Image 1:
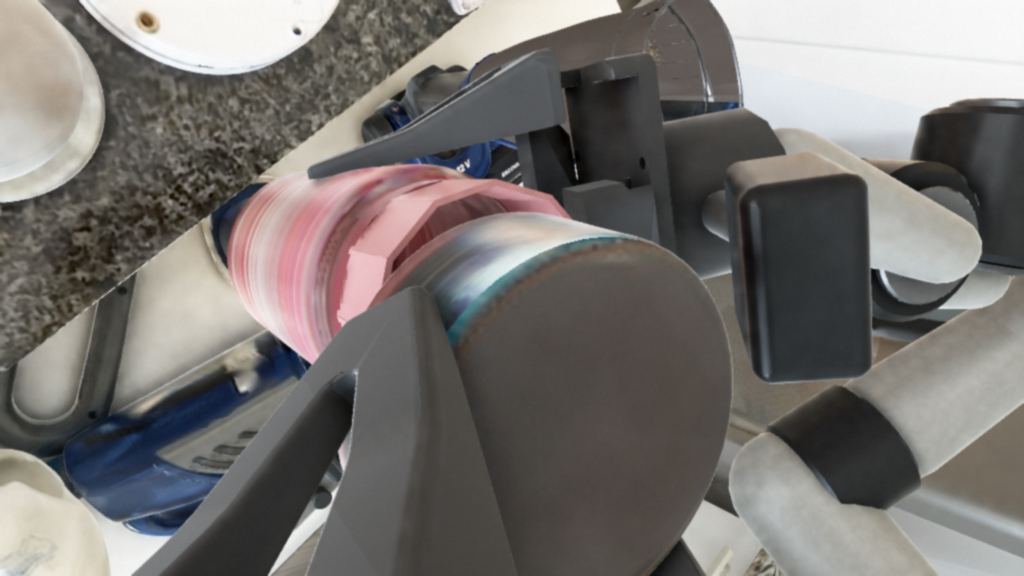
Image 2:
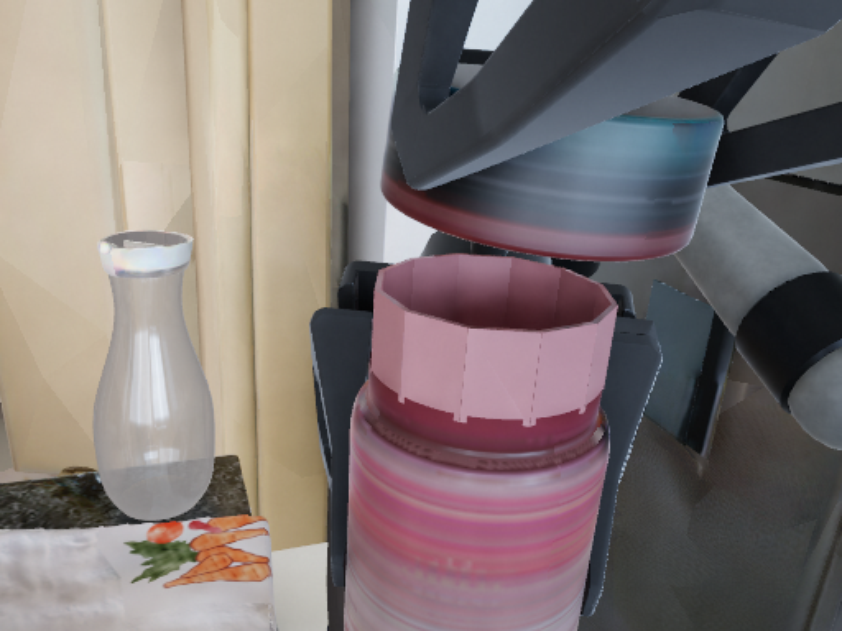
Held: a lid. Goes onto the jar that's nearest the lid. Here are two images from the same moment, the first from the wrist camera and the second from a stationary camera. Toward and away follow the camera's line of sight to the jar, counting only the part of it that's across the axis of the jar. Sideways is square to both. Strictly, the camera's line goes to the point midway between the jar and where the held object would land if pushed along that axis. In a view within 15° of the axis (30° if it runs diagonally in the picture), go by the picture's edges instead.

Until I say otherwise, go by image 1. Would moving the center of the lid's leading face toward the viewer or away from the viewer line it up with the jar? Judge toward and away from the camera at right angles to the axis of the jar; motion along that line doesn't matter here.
away
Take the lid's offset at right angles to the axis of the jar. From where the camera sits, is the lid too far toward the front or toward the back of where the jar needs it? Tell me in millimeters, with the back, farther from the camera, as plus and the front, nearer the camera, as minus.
-7.7 mm
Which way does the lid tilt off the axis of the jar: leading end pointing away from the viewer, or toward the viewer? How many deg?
1° away
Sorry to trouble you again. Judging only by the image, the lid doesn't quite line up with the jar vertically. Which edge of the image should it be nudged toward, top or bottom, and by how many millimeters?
Top, 13.3 mm
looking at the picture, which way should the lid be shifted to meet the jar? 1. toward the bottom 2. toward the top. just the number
2
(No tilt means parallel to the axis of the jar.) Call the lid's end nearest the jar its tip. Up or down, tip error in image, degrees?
Up 5°
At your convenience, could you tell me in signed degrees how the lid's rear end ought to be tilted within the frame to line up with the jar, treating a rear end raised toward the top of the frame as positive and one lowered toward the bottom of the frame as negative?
+5°
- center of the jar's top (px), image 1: (500, 313)
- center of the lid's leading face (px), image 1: (506, 387)
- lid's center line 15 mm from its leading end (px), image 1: (552, 419)
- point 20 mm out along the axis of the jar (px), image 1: (555, 331)
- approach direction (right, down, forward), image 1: [-0.55, -0.14, 0.82]
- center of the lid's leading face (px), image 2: (531, 209)
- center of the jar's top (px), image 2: (493, 285)
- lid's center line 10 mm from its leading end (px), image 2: (540, 162)
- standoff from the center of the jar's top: 22.1 mm
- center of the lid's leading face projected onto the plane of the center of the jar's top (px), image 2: (519, 307)
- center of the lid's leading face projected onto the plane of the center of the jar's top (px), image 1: (449, 360)
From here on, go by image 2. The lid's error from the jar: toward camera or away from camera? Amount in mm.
Toward camera, 13.9 mm.
